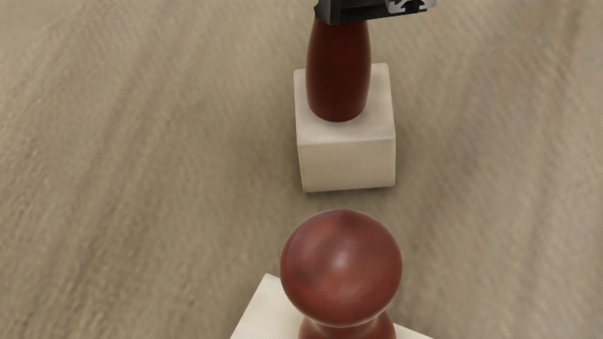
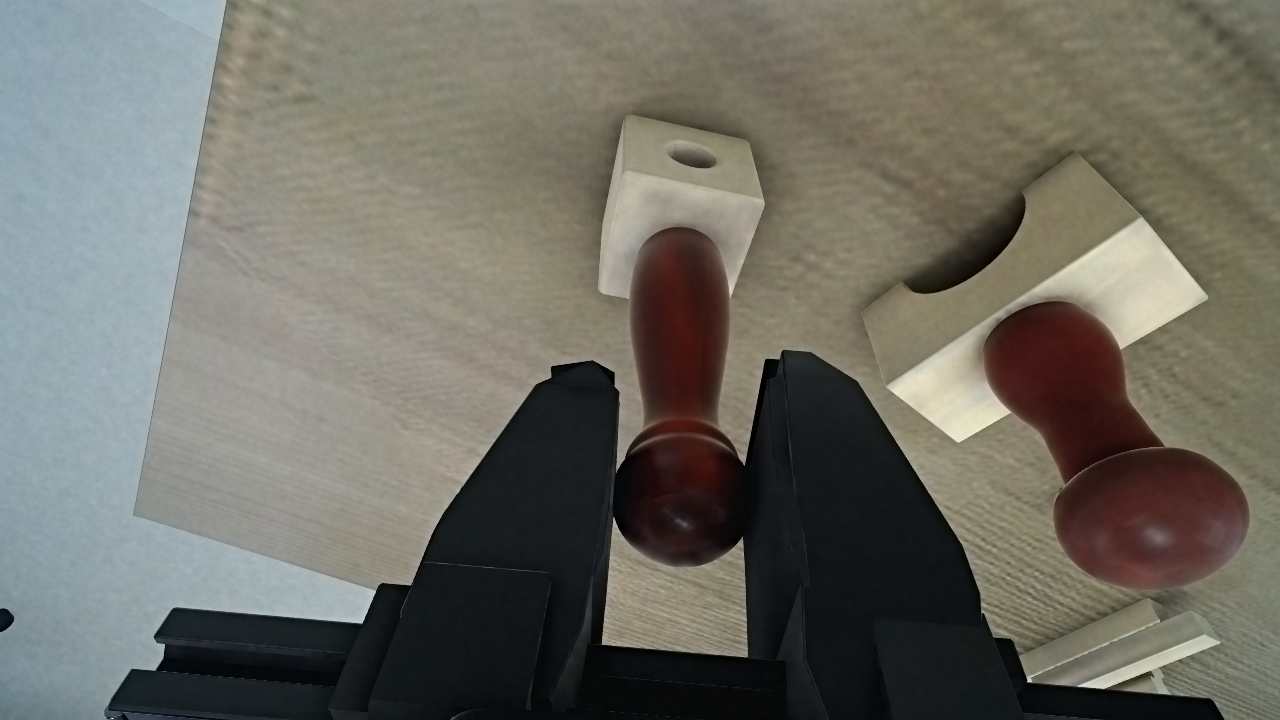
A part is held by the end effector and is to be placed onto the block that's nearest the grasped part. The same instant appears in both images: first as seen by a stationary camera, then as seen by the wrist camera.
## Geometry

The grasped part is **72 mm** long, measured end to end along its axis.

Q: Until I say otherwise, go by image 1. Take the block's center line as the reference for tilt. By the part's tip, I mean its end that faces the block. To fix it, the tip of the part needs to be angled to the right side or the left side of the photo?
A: It needs to be angled to the right side.
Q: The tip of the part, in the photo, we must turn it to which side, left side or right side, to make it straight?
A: right
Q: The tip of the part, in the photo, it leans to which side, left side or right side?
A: left
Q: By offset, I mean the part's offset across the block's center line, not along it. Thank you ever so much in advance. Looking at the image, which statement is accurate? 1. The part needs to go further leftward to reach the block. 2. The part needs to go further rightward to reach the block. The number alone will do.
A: 2
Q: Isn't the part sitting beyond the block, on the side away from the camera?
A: No
